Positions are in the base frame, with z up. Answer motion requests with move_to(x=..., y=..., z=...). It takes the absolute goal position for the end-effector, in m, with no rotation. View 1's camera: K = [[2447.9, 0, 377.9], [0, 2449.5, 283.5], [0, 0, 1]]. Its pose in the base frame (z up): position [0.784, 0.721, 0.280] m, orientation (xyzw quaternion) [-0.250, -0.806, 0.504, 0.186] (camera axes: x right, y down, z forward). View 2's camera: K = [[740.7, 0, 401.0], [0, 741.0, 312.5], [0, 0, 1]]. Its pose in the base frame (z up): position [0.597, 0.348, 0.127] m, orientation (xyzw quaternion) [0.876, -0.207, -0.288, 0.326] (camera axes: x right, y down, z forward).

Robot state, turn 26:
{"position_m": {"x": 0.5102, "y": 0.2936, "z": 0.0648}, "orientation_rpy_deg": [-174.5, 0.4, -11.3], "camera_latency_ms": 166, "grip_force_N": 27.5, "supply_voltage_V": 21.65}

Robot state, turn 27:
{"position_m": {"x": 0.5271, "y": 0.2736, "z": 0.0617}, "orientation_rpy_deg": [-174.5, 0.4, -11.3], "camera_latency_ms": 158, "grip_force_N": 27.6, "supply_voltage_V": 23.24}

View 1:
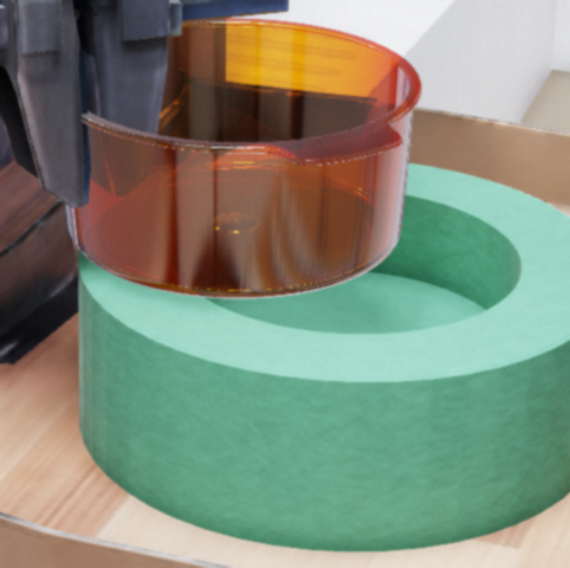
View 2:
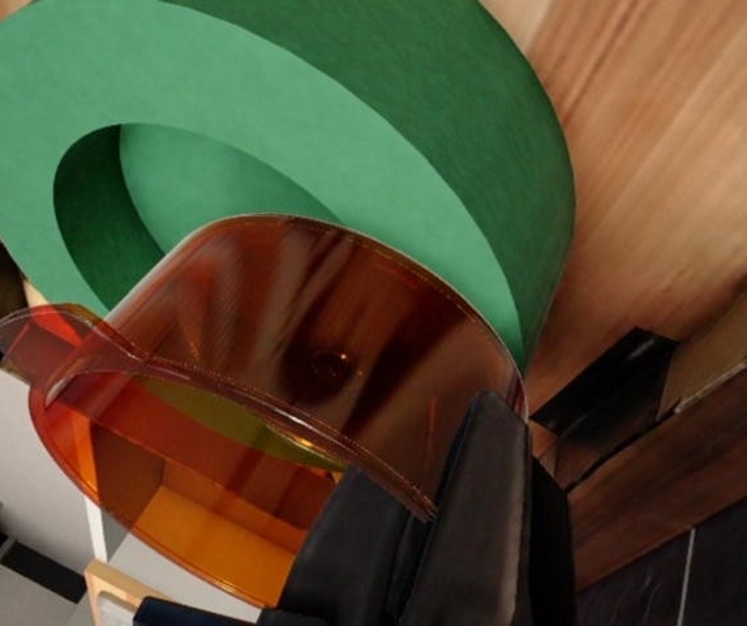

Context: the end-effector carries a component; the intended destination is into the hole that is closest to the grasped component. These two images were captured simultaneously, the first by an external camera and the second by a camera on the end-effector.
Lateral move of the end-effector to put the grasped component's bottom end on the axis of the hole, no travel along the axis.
move_to(x=0.5094, y=0.2945, z=0.0617)
